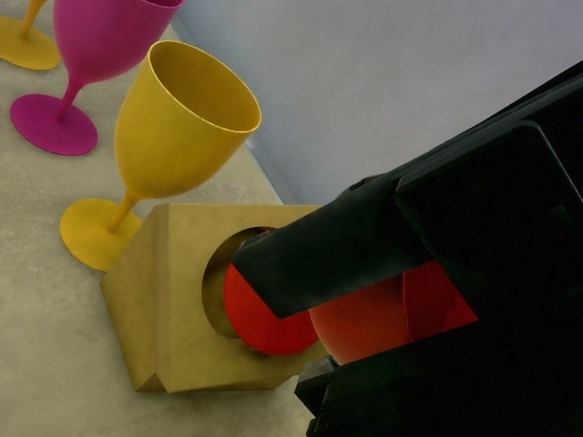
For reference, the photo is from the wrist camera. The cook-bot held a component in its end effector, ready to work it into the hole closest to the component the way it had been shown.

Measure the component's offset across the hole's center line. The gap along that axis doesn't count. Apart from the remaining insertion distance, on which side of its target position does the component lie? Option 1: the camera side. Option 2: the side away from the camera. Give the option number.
2
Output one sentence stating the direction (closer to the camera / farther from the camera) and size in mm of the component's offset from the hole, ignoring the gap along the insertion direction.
The component is 7.9 mm farther from the camera.
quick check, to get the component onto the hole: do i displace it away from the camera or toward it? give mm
toward the camera, 7.9 mm
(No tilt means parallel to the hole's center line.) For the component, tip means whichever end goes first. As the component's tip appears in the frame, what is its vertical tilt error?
Tip tilted down
